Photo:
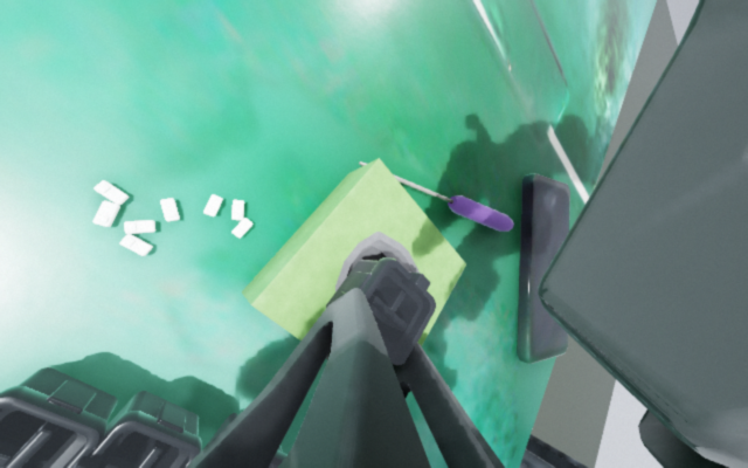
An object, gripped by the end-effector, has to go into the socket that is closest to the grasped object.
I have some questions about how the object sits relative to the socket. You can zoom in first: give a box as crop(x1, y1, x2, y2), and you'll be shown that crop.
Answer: crop(220, 210, 420, 410)
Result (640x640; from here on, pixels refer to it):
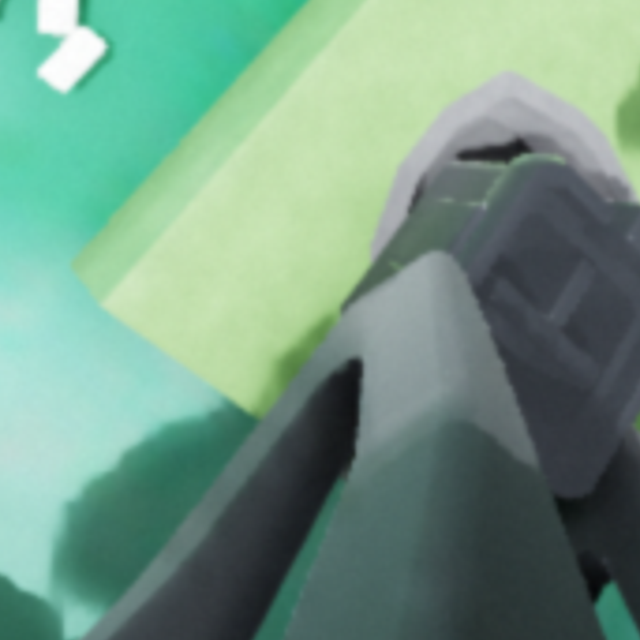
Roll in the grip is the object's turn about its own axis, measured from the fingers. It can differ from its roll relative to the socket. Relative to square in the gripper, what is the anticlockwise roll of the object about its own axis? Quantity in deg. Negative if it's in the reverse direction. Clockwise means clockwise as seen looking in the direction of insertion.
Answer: 1
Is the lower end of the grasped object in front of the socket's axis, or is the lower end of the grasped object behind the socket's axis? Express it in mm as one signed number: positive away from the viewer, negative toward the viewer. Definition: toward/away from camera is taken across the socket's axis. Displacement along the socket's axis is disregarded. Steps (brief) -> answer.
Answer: Leading end at (463,294), socket at (521,233)
Gap along the axis ≈ 2.3 mm
Pushed straight in, it lands at (455,291)
Its miss has a component of 49.8 px toward the viewer
Scale that way ≈ 6.11 px/mm
Offset = 49.8 / 6.11 = 8.2 mm
So: -8.2
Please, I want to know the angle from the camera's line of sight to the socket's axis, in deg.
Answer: 34 degrees
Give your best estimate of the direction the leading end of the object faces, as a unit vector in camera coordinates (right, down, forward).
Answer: [-0.52, 0.05, 0.85]
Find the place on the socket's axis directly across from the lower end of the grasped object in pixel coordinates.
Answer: (530,235)
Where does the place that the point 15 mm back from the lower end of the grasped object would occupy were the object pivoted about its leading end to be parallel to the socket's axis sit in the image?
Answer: (525,315)
